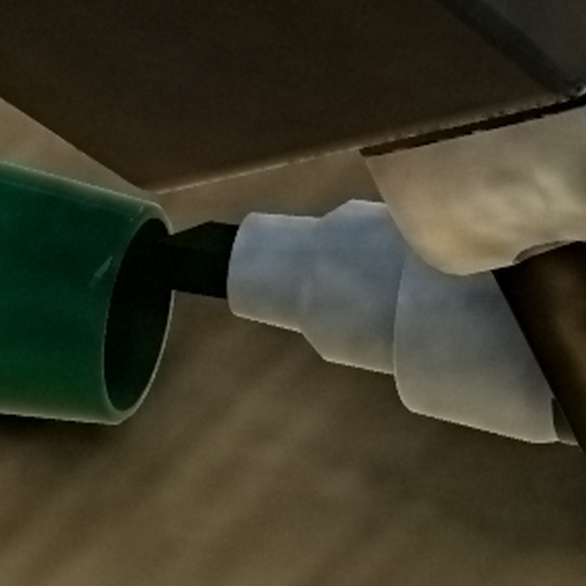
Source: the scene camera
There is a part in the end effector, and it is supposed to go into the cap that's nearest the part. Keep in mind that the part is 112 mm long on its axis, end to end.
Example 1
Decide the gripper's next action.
Move the part 4.3 mm toward the bottom of the picture. Then push it straight in.
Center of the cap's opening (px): (138, 314)
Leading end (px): (158, 256)
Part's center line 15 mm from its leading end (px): (364, 290)
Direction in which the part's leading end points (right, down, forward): [-0.93, -0.16, 0.33]
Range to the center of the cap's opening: 23.2 cm
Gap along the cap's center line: 0.2 mm
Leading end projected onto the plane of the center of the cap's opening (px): (156, 255)
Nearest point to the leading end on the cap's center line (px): (140, 314)
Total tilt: 1°
